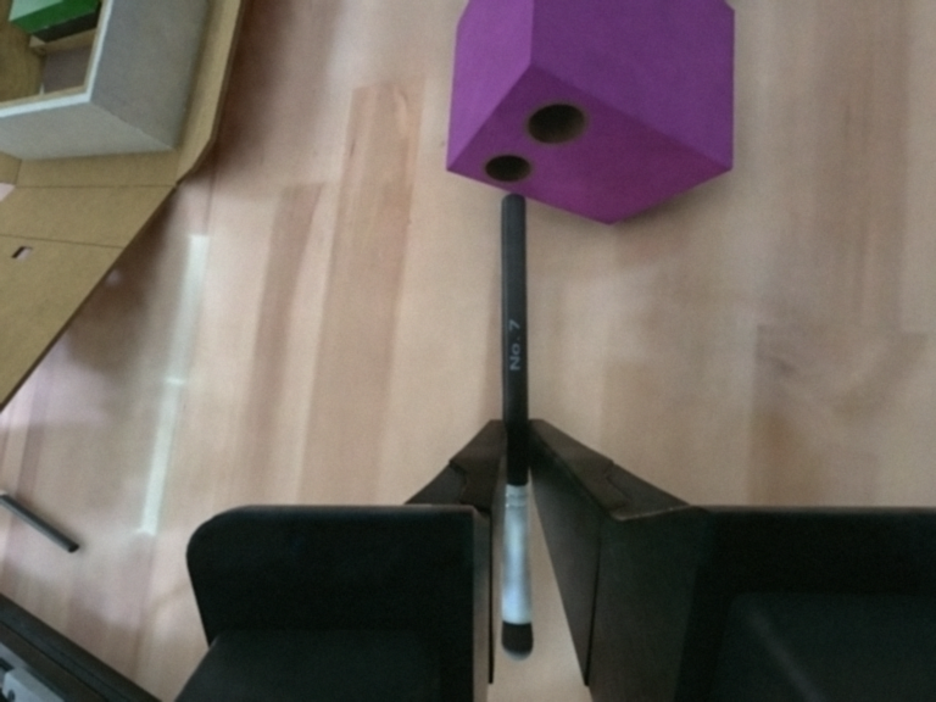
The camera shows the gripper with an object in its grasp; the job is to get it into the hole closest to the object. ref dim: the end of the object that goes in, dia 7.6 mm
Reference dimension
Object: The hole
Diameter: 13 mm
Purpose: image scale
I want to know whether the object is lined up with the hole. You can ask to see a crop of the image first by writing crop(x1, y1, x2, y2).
crop(400, 110, 590, 300)
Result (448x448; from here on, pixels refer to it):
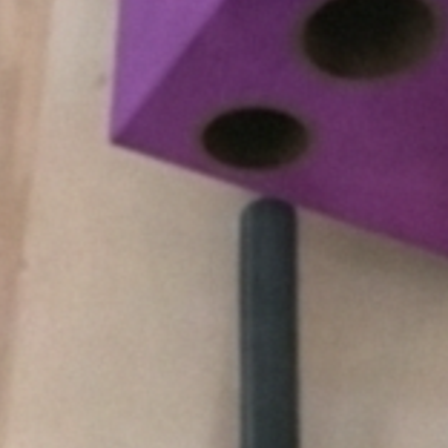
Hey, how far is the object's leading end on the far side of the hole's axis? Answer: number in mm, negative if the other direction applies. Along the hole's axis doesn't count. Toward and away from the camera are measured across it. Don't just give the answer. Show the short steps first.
Leading end at (267, 198), hole at (255, 140)
Gap along the axis ≈ 8.9 mm
Pushed straight in, it lands at (271, 126)
Its miss has a component of 14.8 px toward the camera
Scale that way ≈ 4.96 px/mm
Offset = 14.8 / 4.96 = 3.0 mm
Final answer: -3.0
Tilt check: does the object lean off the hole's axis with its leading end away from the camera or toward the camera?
toward
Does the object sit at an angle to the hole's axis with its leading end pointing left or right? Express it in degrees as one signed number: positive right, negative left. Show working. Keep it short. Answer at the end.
Leading end at (267, 198)
20 mm back along its center line: (268, 372)
If it were straight, that would be at (256, 365)
The difference has a component of 12.9 px right
At about 8.63 px/mm, that's 12.9 / 8.63 = 1.5 mm
Its tail end leans asin(1.5 / 20) = 4° that way, so its leading end points left
Final answer: -4
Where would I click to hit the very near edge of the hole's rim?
(256, 107)
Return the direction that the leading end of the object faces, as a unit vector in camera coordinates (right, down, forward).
[-0.02, -1.00, -0.07]
